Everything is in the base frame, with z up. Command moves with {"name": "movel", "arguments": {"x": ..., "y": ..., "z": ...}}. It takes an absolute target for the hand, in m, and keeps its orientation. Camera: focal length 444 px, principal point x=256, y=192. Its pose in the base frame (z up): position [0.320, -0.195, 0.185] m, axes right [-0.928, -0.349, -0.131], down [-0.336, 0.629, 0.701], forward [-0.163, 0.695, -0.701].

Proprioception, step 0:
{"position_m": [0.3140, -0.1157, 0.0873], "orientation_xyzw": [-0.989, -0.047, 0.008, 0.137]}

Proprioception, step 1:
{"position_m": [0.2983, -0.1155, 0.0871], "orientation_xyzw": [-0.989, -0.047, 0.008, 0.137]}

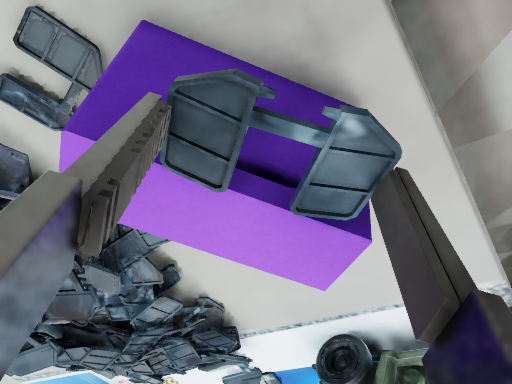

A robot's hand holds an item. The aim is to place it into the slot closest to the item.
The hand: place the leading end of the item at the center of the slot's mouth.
{"name": "movel", "arguments": {"x": 0.2970, "y": -0.1080, "z": 0.0658}}

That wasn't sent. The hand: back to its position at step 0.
{"name": "movel", "arguments": {"x": 0.3140, "y": -0.1157, "z": 0.0873}}
